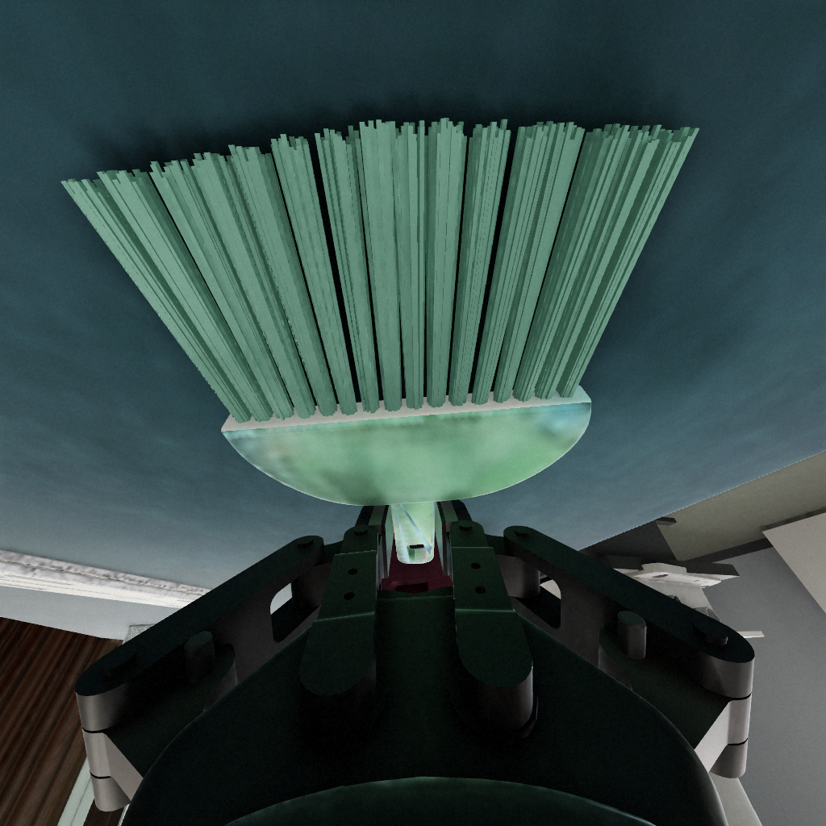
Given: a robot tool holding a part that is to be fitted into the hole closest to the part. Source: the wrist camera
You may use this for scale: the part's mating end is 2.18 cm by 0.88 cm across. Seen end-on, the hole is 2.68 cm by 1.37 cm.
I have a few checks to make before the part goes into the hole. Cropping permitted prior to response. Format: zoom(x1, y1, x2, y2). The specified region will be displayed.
zoom(340, 440, 520, 620)
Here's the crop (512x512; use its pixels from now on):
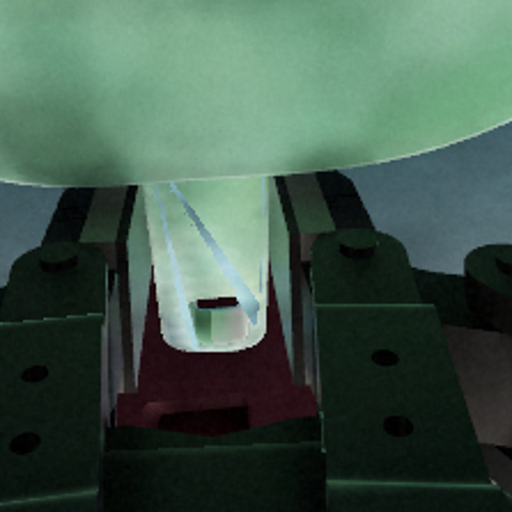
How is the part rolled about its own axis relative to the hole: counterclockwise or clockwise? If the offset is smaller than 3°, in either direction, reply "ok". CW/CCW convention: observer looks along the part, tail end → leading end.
ok
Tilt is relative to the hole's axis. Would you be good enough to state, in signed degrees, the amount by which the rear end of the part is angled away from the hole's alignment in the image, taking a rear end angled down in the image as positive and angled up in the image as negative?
-8°
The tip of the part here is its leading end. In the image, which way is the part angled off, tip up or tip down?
Tip down
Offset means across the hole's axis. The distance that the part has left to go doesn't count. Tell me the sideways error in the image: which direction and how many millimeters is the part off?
Right, 12.7 mm
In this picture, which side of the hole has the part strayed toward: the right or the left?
It has strayed toward the right.
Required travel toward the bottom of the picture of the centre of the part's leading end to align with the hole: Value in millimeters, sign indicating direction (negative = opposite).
12.3
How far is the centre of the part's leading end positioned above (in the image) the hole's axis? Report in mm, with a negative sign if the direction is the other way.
12.3
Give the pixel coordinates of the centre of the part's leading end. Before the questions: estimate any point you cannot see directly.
(216, 333)
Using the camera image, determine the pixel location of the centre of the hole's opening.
(195, 429)
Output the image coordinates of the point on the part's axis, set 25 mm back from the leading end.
(213, 281)
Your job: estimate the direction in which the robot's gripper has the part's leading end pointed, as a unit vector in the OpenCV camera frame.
[0.03, 0.74, 0.67]
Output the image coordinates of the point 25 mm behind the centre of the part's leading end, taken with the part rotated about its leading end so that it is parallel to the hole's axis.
(189, 299)
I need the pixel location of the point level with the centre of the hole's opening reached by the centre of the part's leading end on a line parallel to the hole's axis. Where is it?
(245, 371)
